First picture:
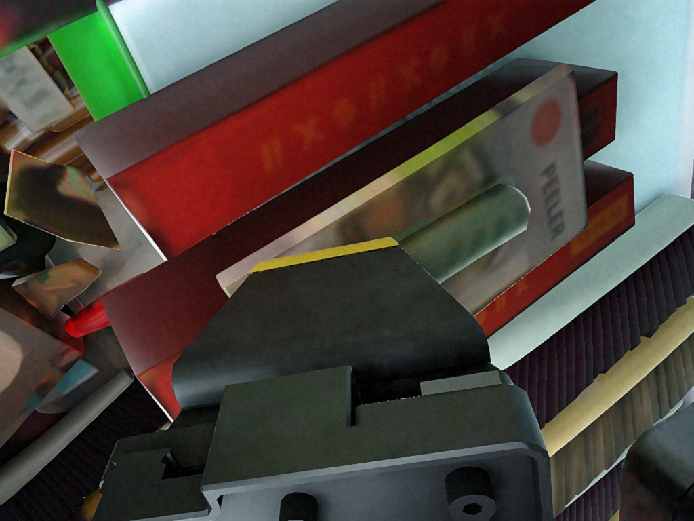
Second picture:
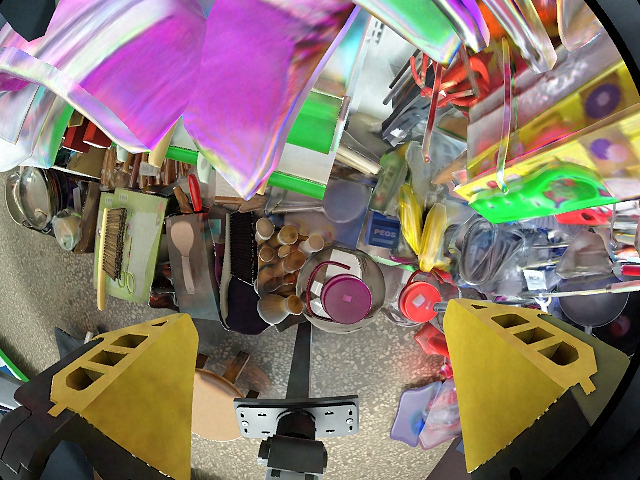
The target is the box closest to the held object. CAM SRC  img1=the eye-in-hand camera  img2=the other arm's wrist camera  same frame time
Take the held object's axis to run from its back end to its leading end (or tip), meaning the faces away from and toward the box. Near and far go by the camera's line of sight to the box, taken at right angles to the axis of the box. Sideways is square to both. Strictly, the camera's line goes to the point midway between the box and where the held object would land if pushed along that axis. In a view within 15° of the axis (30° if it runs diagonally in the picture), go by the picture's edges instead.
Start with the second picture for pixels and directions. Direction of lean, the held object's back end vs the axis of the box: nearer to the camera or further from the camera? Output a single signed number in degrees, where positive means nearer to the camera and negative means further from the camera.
0
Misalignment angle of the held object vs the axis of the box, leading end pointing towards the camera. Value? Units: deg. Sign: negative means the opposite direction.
0
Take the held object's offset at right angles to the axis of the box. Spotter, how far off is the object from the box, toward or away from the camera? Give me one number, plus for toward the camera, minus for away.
-1.5 mm
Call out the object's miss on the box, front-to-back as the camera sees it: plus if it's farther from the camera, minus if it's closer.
+1.5 mm
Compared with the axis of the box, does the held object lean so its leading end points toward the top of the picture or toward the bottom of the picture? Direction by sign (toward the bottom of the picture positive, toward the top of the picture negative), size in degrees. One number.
-1
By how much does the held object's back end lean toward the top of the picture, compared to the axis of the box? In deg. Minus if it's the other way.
-1
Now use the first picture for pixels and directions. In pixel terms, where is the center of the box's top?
[424, 234]
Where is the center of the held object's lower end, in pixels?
[434, 240]
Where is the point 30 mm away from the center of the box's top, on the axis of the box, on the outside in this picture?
[484, 268]
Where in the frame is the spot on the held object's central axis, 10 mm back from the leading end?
[453, 250]
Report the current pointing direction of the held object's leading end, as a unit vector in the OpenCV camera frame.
[-0.52, -0.38, 0.77]
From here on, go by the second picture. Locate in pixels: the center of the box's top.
[85, 95]
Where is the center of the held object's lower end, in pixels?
[82, 94]
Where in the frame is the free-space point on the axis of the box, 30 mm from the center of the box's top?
[75, 89]
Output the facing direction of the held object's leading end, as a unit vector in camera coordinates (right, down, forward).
[-0.01, -0.03, 1.00]
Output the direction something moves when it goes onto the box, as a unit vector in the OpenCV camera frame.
[-0.02, -0.02, 1.00]
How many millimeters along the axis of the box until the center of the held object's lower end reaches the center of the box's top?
7.7 mm
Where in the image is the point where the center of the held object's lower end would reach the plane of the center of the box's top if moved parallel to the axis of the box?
[84, 95]
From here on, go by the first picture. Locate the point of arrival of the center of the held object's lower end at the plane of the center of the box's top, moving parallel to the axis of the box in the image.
[420, 232]
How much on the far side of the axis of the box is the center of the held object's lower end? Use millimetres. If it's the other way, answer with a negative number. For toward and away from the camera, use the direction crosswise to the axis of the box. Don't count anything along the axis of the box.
-2.3
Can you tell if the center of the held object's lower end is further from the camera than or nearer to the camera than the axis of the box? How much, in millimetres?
2.3 mm nearer
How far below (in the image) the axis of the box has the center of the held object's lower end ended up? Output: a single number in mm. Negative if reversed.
-0.1
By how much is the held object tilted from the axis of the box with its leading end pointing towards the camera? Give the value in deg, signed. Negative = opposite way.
-1
